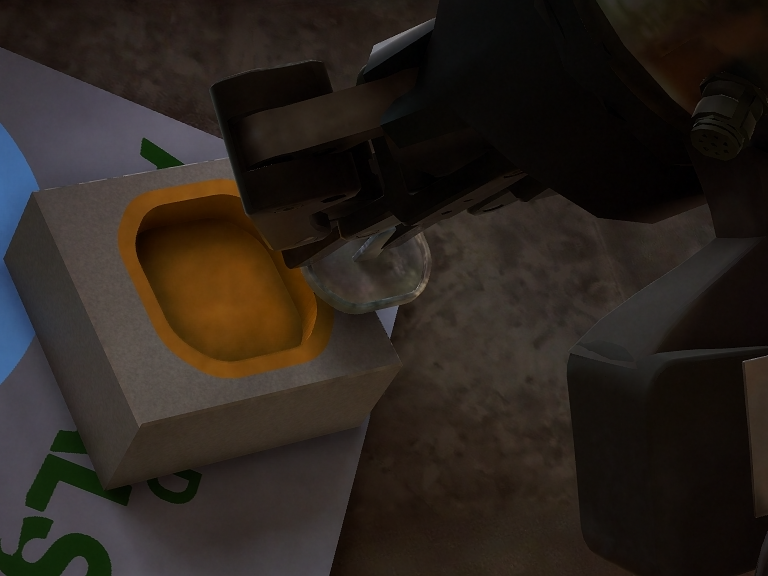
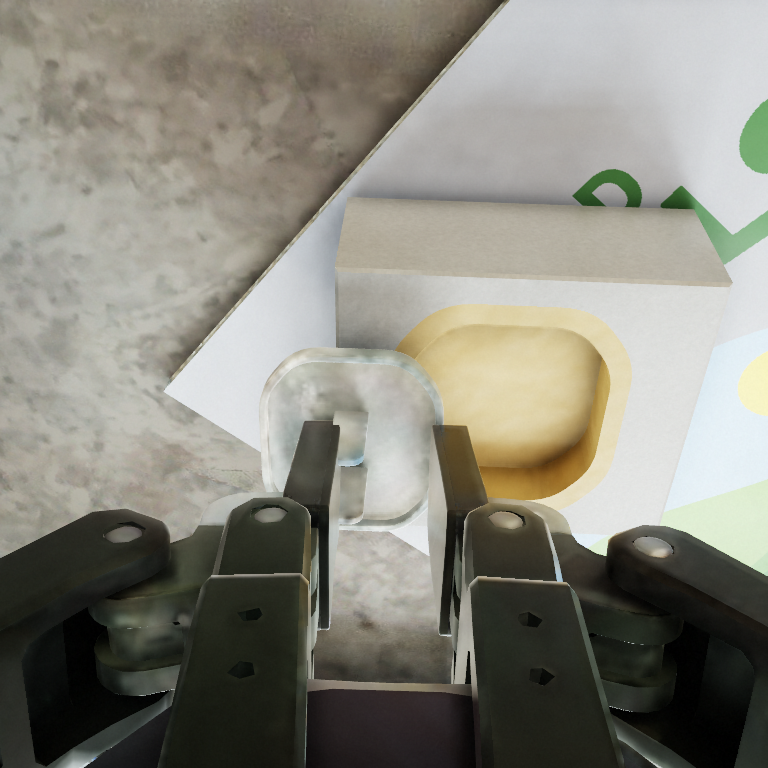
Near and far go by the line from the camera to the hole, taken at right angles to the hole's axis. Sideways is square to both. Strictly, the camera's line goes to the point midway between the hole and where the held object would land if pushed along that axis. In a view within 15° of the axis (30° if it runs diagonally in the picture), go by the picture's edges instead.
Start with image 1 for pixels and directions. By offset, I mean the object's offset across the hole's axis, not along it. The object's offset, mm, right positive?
20.8 mm
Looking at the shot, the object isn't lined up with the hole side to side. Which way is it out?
Right
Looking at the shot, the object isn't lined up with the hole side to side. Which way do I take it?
Left
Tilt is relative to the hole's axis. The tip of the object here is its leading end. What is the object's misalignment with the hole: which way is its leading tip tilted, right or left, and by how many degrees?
Left, 5 degrees
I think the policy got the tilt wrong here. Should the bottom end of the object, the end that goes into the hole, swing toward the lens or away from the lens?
toward
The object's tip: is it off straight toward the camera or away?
Away, by 5°.
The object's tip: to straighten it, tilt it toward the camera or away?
Toward, by 5°.
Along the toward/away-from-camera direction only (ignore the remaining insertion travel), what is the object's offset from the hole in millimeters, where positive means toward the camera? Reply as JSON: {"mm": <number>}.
{"mm": -21.2}
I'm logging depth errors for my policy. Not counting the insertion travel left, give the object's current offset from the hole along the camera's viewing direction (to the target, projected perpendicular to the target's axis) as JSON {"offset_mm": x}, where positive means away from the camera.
{"offset_mm": 21.2}
